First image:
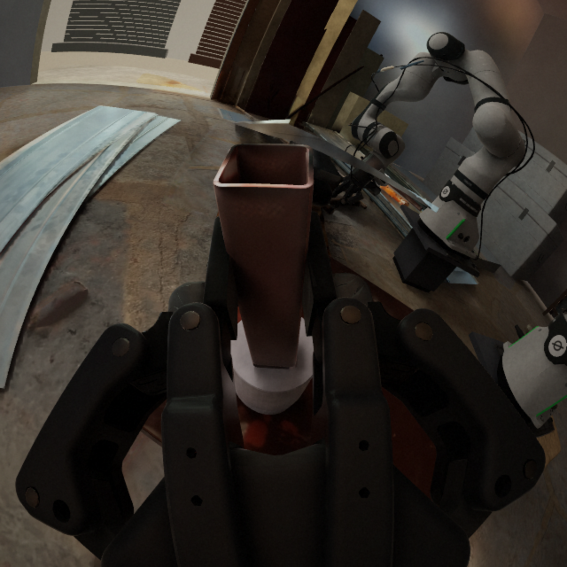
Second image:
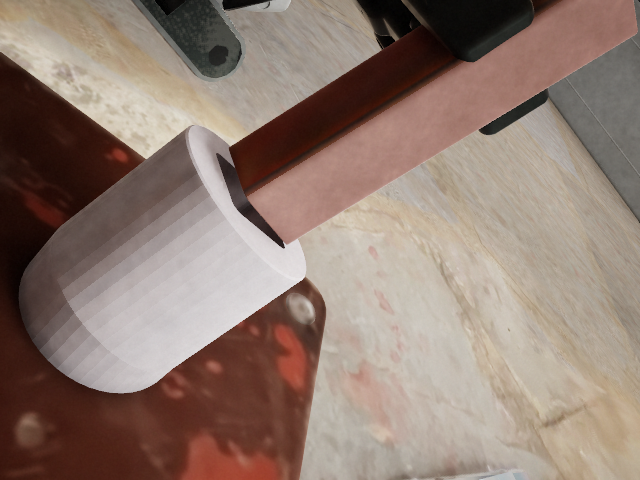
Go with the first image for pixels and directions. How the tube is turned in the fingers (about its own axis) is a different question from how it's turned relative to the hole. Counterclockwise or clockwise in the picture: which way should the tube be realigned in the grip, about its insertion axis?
counterclockwise
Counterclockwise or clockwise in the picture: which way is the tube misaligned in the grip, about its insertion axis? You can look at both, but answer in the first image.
clockwise
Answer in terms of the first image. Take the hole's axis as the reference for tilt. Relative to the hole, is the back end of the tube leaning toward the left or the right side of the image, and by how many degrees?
Toward the left side, 5.8 degrees
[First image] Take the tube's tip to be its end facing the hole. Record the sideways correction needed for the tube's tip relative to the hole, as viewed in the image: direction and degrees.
Left, 5.8°
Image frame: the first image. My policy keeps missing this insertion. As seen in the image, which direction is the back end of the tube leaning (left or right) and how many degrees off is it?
Left, 5.8 degrees
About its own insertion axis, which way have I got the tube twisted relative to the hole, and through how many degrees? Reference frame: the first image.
Clockwise, through 3.3 degrees.
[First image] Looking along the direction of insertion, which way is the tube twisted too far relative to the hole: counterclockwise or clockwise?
clockwise
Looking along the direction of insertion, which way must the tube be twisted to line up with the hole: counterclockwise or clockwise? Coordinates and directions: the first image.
counterclockwise
